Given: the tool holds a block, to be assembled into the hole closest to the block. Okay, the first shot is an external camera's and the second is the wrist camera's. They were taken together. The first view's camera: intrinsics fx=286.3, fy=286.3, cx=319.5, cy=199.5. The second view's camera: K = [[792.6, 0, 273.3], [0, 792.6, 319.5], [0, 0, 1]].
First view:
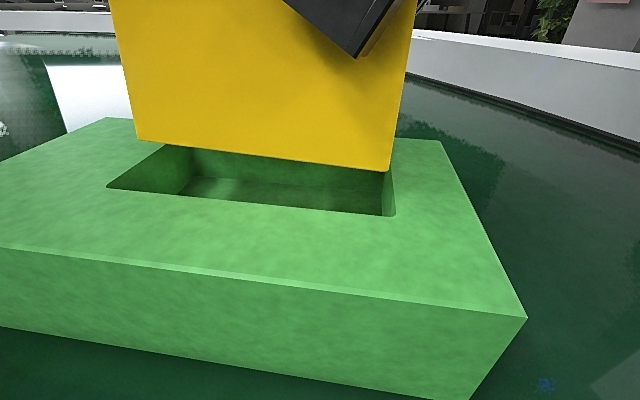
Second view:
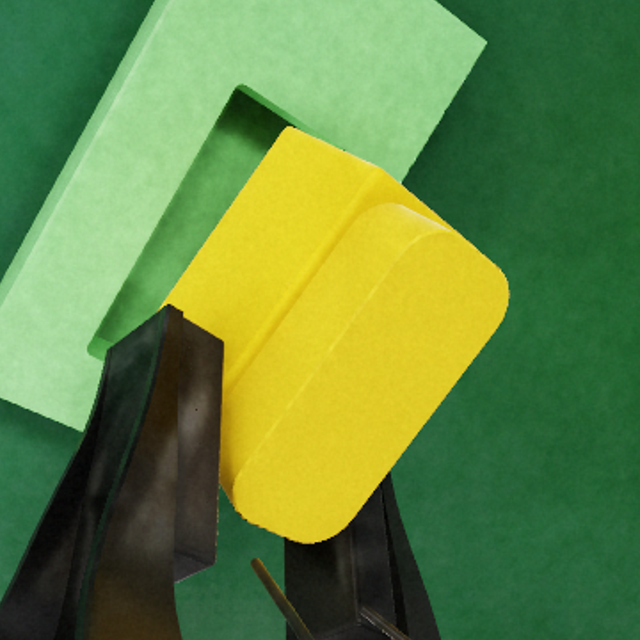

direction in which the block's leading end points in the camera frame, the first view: [-0.06, 0.90, 0.43]

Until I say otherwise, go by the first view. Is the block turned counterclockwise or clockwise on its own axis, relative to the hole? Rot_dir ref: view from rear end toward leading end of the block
clockwise

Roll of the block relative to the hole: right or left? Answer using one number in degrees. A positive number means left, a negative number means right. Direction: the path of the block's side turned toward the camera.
5
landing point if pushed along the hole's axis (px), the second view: [250, 276]
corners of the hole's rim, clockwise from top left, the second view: [239, 80], [370, 167], [220, 415], [83, 352]
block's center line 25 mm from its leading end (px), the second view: [301, 326]

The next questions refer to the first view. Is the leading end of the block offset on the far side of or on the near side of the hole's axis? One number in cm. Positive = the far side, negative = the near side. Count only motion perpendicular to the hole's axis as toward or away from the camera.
0.57

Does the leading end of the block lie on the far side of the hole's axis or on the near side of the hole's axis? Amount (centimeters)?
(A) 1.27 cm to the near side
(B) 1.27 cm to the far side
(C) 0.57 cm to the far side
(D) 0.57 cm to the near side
C
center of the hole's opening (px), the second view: [229, 258]

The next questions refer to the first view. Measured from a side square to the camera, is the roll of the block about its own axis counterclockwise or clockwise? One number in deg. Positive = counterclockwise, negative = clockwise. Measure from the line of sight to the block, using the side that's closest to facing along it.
-21
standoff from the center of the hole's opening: 0.44 cm
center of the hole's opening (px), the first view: [265, 164]
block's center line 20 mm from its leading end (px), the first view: [274, 62]
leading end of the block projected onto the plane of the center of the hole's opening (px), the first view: [276, 154]
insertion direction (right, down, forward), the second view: [-0.27, -0.31, 0.91]
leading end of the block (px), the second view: [254, 281]
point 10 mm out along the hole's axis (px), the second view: [239, 269]
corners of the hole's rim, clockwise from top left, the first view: [102, 187], [184, 131], [388, 147], [396, 217]
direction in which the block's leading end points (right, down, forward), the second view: [-0.39, -0.39, 0.83]
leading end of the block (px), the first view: [275, 140]

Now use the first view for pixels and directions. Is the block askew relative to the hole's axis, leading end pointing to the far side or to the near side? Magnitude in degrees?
9° to the near side

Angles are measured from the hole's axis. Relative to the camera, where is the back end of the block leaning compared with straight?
Away from the camera

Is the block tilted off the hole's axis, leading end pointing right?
no

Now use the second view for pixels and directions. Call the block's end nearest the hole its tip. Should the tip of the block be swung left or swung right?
It should be swung right.
